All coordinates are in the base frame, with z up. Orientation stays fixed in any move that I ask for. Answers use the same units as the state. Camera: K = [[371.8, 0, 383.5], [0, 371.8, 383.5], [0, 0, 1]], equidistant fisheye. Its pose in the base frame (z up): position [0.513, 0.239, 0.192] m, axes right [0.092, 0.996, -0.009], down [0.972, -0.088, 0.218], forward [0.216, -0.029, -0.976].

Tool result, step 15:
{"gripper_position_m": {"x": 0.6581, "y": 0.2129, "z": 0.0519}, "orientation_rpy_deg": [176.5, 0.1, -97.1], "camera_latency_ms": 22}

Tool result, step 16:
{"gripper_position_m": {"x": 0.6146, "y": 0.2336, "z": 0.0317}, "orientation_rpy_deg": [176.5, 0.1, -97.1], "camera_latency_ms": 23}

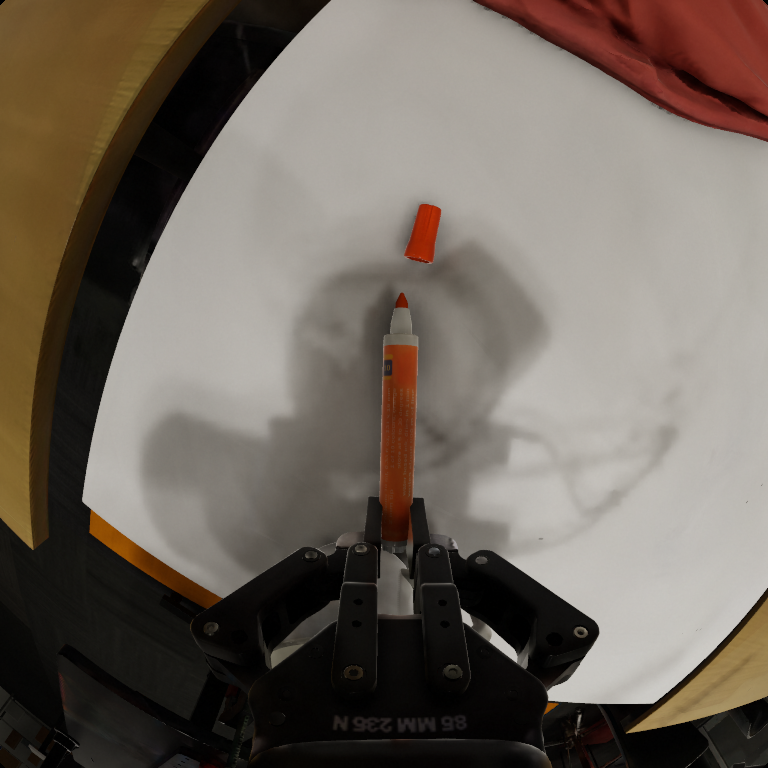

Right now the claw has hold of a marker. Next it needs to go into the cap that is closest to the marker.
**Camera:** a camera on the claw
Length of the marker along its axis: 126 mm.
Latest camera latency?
23 ms
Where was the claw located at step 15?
{"x": 0.6581, "y": 0.2129, "z": 0.0519}
